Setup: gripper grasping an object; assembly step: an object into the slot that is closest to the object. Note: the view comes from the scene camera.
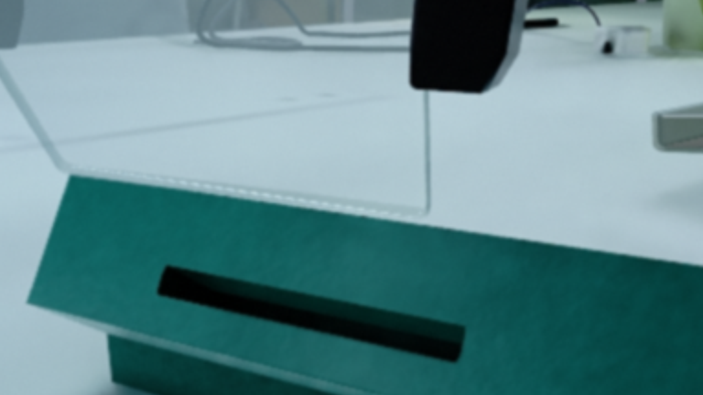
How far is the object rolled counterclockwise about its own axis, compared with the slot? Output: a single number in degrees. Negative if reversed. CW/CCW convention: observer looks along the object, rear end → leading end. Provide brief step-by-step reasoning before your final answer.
Across its leading end, its midline runs from (62, 170) to (430, 215)
Matched to the slot, that would run from (71, 154) to (424, 235)
So it's rolled about 7° counterclockwise
=> 7

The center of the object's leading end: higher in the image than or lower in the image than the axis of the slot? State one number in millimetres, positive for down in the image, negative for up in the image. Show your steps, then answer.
Leading end at (234, 191), slot at (296, 308)
Gap along the axis ≈ 28.0 mm
Pushed straight in, it lands at (316, 257)
Its miss has a component of 47.8 px up in the image
Scale that way ≈ 5.97 px/mm
Offset = 47.8 / 5.97 = 8.0 mm
=> -8.0

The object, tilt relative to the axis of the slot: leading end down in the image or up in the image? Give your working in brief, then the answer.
Leading end at (234, 191)
20 mm back along its center line: (194, 79)
If it were straight, that would be at (146, 122)
The difference has a component of 37.6 px up in the image
At about 8.21 px/mm, that's 37.6 / 8.21 = 4.6 mm
Its rear end leans asin(4.6 / 20) = 13° that way, so its leading end points down in the image
=> down

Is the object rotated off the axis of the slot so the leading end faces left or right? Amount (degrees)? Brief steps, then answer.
Leading end at (234, 191)
20 mm back along its center line: (194, 79)
If it were straight, that would be at (146, 122)
The difference has a component of 41.1 px right
At about 8.09 px/mm, that's 41.1 / 8.09 = 5.1 mm
Its rear end leans asin(5.1 / 20) = 15° that way, so its leading end points left
=> left, 15 degrees

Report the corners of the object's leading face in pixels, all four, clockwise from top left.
(65, 165), (431, 209), (428, 221), (60, 175)

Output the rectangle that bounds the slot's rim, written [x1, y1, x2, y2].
[155, 264, 467, 363]

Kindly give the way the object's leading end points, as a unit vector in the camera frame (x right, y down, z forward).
[0.18, 0.47, 0.86]

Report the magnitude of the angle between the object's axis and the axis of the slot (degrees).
20 degrees
